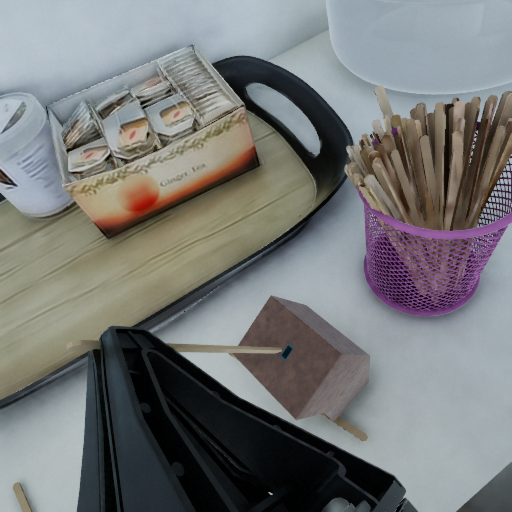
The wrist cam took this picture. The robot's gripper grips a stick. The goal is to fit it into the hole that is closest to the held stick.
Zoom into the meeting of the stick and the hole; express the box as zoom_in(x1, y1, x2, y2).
zoom_in(230, 290, 330, 390)
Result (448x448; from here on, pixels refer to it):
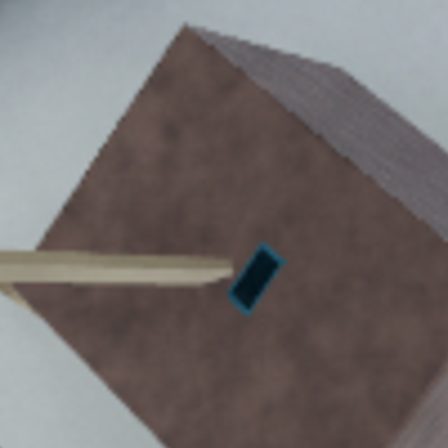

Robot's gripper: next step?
Turn the stick 34 degrees counterclockwise, as seen from its tail end. Then push it straight in.
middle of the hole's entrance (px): (255, 278)
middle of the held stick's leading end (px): (220, 271)
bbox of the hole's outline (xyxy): [230, 247, 280, 310]
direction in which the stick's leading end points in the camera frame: [0.53, 0.21, 0.82]
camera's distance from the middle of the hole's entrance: 20.0 cm
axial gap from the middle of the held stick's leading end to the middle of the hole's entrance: 8.7 mm
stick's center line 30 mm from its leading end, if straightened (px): (65, 263)
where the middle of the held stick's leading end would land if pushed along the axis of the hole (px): (258, 273)
